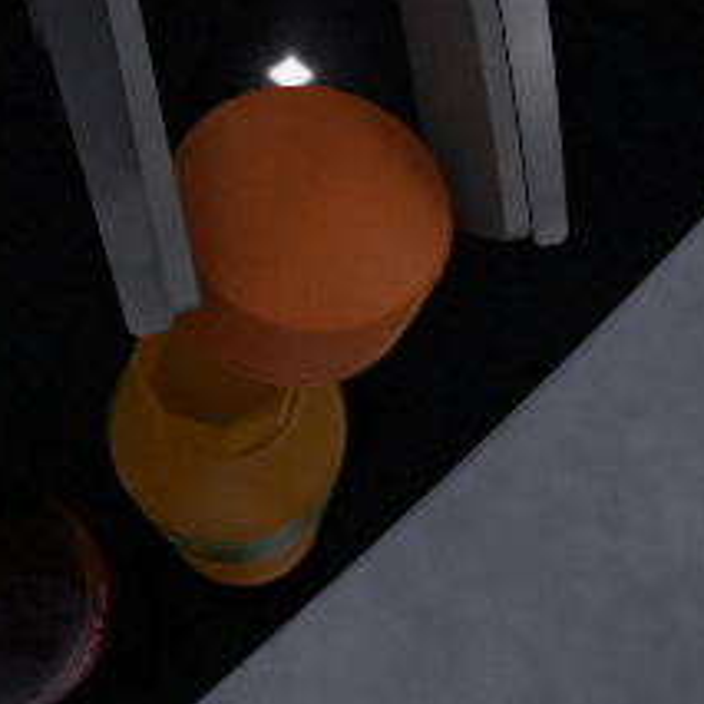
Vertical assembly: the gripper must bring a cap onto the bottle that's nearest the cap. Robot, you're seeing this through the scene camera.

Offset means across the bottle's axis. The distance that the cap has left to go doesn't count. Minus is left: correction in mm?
-12 mm

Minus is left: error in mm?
12 mm

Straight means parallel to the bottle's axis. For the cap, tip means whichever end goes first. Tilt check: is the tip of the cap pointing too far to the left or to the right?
left
